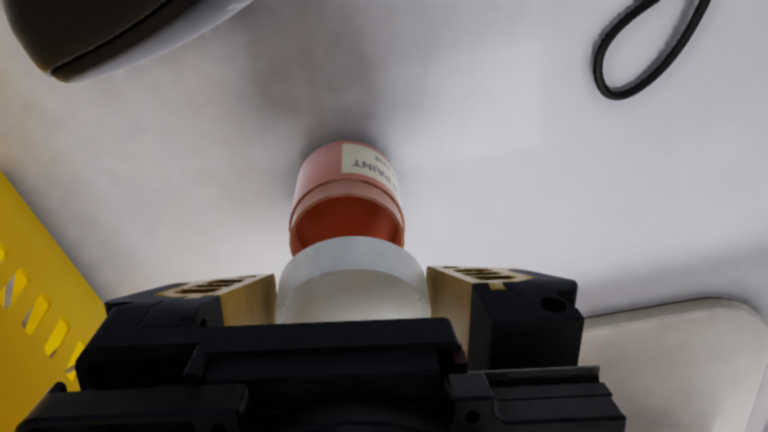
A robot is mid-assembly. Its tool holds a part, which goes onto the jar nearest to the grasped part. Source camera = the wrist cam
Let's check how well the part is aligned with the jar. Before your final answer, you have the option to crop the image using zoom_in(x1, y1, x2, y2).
zoom_in(240, 160, 490, 410)
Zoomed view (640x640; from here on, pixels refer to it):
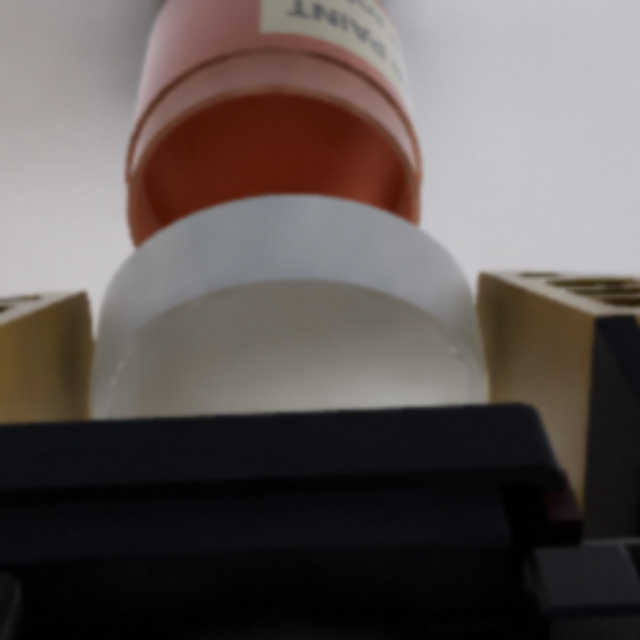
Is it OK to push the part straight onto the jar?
No. Tilt the part's rear end 9° closer to the camera, pivoting on its leading end. Move the part 2.1 mm left. Then slide it straight on.
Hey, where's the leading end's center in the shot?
(289, 332)
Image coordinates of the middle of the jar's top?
(275, 214)
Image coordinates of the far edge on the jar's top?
(276, 330)
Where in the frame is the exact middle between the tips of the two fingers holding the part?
(289, 329)
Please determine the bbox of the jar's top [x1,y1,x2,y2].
[125, 84, 420, 330]
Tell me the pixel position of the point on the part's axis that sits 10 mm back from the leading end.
(290, 386)
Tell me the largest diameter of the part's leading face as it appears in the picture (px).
377 px
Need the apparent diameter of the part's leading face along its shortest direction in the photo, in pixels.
255 px
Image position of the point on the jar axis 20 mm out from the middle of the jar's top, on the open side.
(275, 288)
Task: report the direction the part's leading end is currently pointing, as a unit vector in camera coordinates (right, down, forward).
[-0.07, -0.63, 0.77]
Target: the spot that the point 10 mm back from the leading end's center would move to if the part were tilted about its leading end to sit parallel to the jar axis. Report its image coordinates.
(290, 379)
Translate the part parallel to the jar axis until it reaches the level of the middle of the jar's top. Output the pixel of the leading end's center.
(287, 216)
